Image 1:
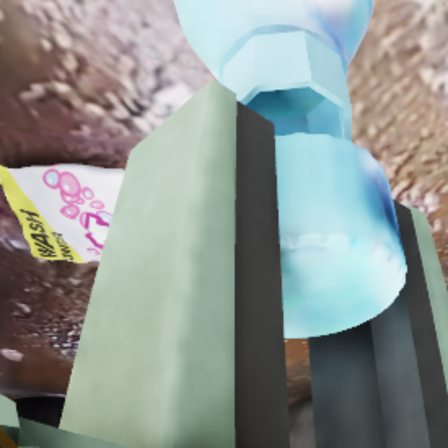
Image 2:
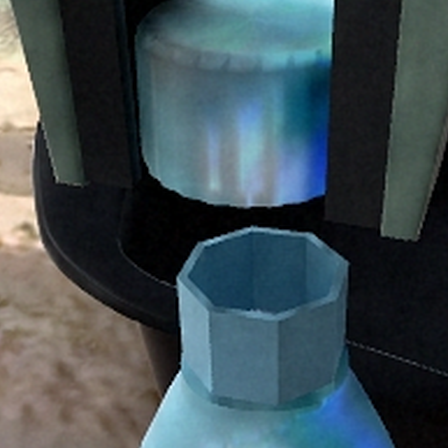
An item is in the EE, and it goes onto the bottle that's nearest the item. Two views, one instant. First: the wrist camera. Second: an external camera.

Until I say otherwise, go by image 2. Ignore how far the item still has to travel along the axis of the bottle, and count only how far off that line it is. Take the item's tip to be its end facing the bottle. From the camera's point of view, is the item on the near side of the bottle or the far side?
The far side.
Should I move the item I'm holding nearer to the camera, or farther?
I should move it nearer.
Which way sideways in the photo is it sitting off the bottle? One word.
left
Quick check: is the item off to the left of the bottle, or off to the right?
It's off to the left.
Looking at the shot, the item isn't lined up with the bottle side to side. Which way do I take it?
Right
